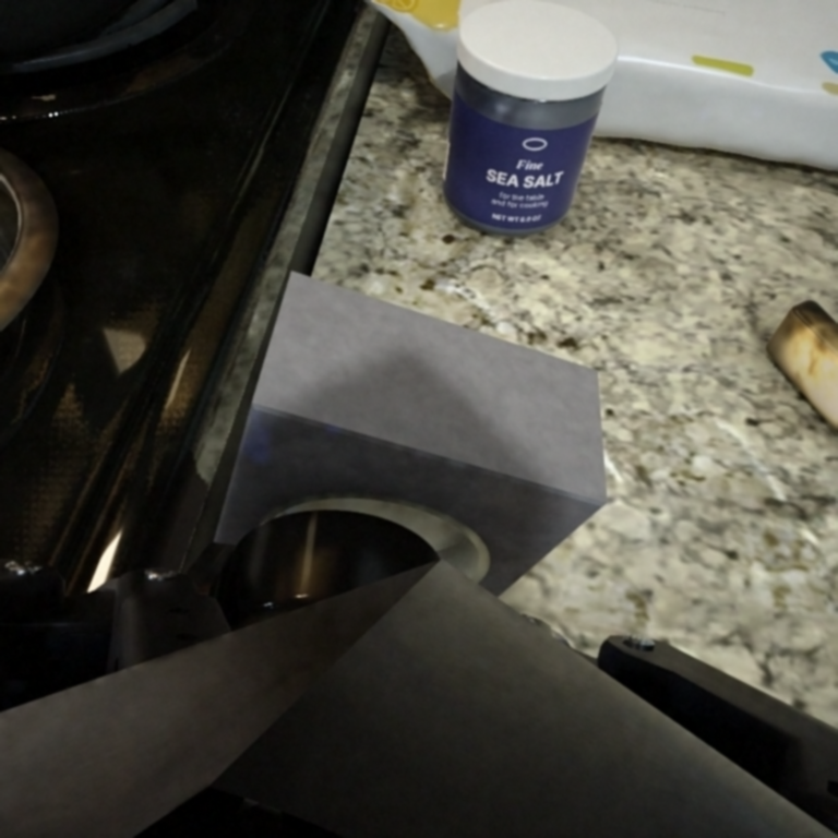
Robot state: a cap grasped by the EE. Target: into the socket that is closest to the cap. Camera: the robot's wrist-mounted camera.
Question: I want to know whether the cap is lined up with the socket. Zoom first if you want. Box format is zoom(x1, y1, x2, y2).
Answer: zoom(130, 330, 610, 810)
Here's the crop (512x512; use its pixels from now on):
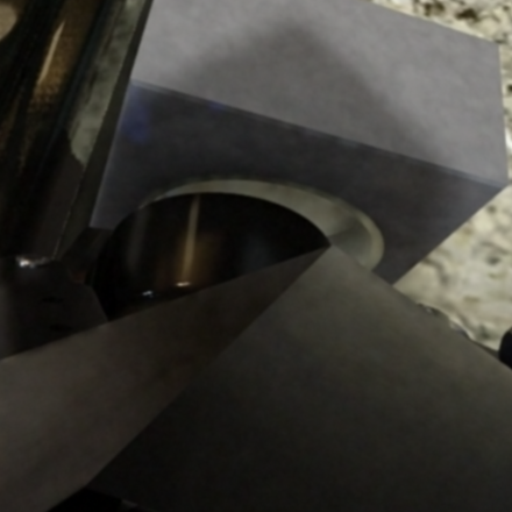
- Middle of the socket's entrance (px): (258, 239)
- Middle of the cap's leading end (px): (222, 260)
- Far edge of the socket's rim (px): (249, 285)
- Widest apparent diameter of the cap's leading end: 226 px
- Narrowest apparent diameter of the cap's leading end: 125 px
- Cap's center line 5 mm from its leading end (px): (220, 281)
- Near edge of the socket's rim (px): (269, 181)
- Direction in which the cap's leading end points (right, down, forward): [0.01, -0.70, 0.71]
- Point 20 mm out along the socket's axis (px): (245, 328)
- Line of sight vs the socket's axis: 64 degrees
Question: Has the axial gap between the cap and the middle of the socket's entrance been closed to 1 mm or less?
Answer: No
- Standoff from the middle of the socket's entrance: 0.009 m
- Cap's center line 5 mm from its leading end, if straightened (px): (218, 283)
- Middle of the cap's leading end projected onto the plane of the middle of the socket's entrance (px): (229, 220)
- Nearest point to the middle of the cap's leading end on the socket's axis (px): (252, 278)
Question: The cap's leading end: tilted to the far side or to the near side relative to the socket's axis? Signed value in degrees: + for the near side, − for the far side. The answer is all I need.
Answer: -8
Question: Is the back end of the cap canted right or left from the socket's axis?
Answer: Right
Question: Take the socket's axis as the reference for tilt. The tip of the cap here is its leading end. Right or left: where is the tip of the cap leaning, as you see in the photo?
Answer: left
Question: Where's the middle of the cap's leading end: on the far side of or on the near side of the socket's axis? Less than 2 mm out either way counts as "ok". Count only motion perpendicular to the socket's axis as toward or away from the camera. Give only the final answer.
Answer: Near side
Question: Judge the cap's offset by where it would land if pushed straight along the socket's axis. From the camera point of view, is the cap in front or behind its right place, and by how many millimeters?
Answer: In front, 7 mm
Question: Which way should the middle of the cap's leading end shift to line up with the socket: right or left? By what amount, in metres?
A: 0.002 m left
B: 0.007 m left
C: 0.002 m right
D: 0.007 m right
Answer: D
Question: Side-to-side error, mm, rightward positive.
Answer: -7 mm
